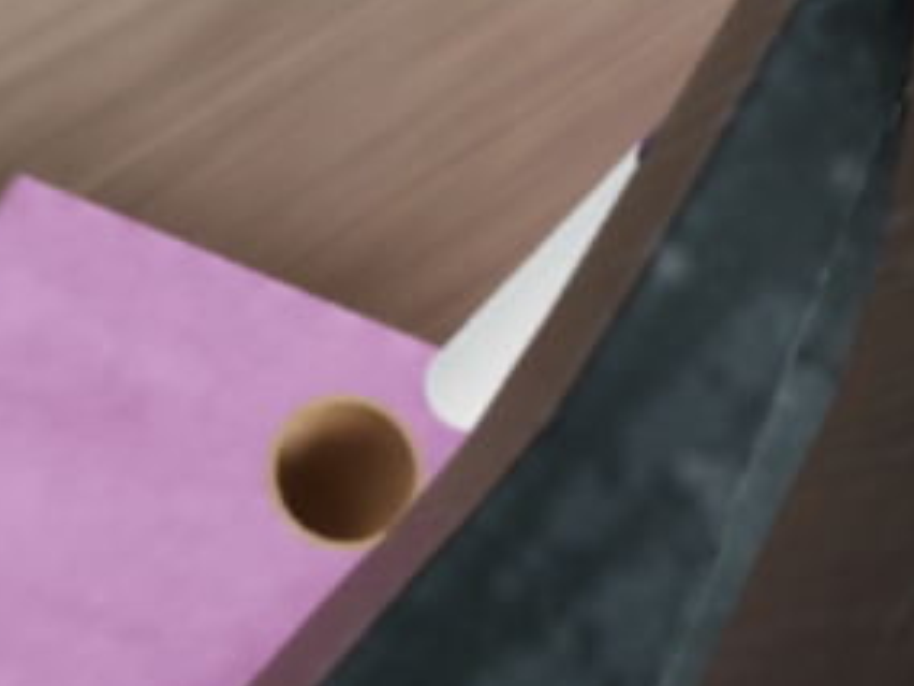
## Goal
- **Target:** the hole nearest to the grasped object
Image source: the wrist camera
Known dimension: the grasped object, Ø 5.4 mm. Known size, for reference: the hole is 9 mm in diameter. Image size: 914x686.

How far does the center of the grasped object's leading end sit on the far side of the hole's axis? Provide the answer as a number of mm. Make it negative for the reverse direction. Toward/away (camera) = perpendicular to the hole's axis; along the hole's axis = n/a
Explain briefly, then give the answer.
Leading end at [464, 387], hole at [346, 470]
Gap along the axis ≈ 8.8 mm
Pushed straight in, it lands at [411, 458]
Its miss has a component of 48.1 px further from the camera
Scale that way ≈ 14.91 px/mm
Offset = 48.1 / 14.91 = 3.2 mm
Final answer: 3.2

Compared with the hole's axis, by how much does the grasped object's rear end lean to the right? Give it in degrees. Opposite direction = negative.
5

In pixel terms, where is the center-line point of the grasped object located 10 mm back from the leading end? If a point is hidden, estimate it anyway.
[541, 309]

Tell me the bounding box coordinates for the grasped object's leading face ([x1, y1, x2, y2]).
[425, 346, 503, 429]

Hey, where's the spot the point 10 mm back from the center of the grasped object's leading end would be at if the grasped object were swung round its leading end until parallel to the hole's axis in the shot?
[530, 299]
